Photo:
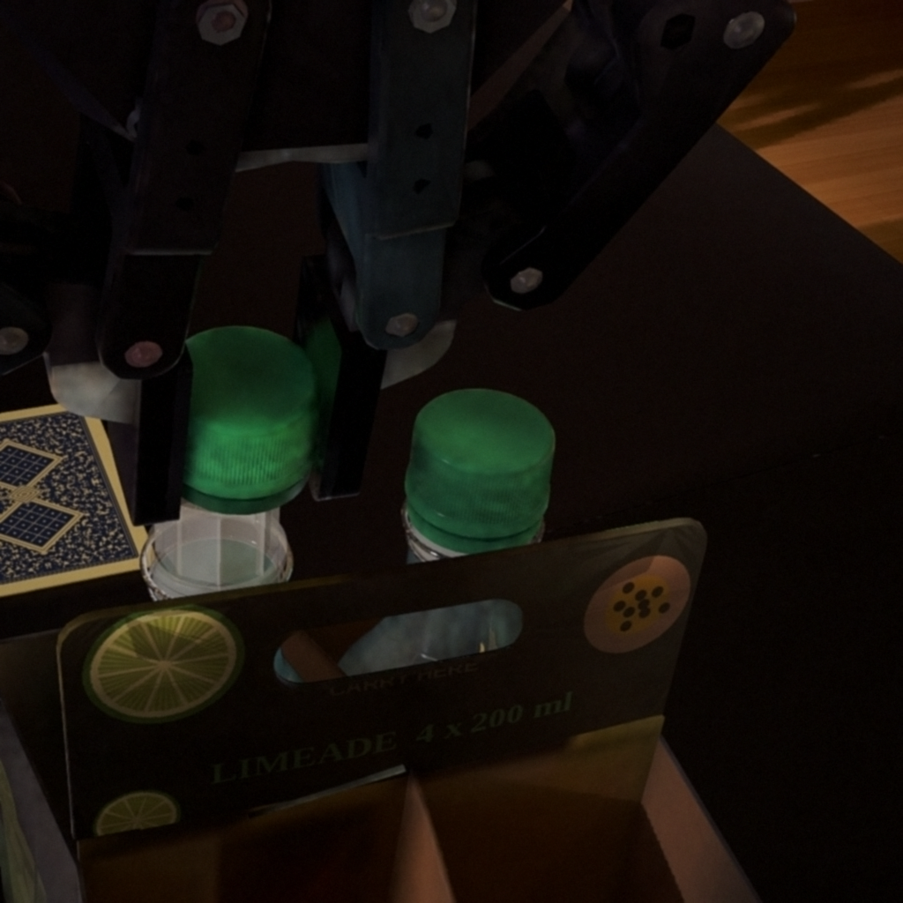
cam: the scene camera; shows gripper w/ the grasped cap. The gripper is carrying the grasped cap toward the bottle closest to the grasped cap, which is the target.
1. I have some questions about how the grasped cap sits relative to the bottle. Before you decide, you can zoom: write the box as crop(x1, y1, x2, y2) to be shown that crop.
crop(70, 310, 350, 590)
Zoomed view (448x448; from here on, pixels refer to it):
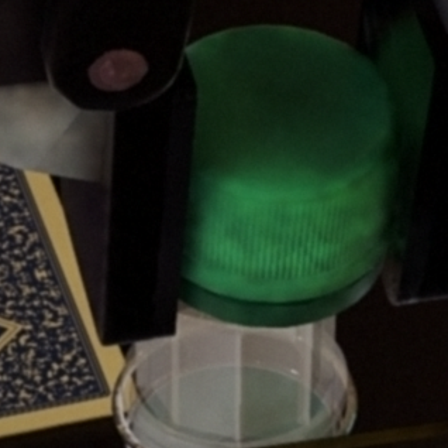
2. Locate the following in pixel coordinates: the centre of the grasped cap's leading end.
(265, 239)
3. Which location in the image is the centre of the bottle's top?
(236, 271)
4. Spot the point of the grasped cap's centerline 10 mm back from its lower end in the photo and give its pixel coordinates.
(271, 170)
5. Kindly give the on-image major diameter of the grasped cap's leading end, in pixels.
243
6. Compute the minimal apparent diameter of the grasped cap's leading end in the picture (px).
174
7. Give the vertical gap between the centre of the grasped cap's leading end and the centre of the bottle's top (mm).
5.0
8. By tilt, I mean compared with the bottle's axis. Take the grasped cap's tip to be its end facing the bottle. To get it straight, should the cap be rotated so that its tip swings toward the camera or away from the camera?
Toward the camera
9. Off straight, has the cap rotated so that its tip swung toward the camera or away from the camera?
Away from the camera
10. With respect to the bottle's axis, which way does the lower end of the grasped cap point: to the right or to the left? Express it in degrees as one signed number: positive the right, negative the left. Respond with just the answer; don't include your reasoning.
-2
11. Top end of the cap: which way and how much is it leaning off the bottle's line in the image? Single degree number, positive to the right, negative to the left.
2°
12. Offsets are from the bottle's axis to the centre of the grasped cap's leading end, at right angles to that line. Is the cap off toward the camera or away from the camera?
toward the camera
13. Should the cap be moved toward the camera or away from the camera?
away from the camera
